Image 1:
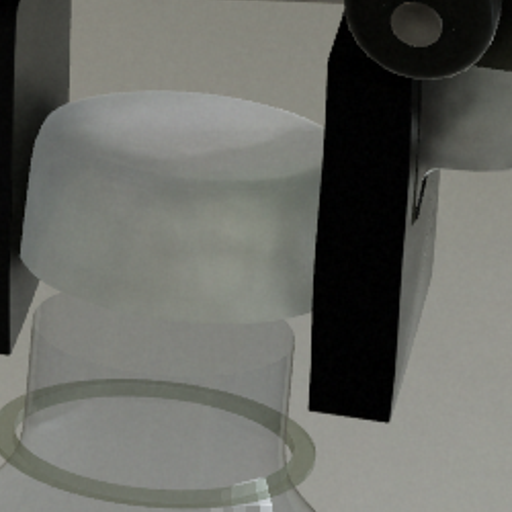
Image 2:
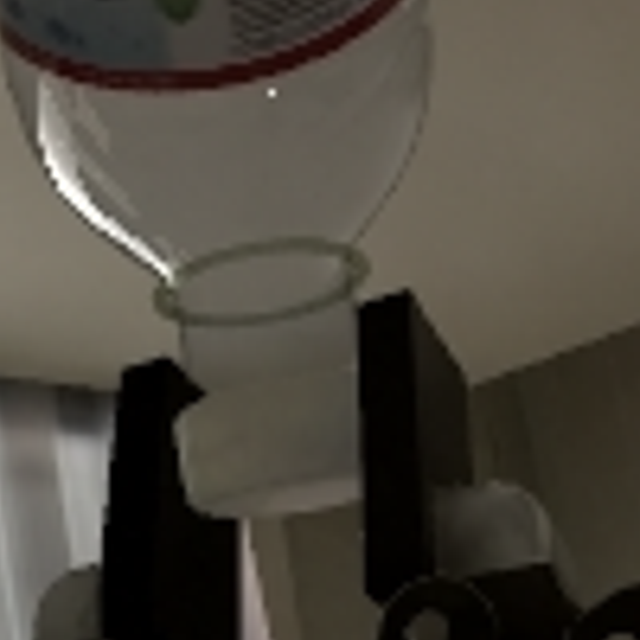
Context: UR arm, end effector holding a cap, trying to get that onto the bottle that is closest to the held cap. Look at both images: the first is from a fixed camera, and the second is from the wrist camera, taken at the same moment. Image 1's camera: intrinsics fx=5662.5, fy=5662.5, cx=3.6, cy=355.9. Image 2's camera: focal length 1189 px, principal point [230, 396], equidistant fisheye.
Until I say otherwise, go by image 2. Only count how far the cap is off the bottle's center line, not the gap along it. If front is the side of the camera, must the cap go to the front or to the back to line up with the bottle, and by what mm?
To the front, 3.1 mm.
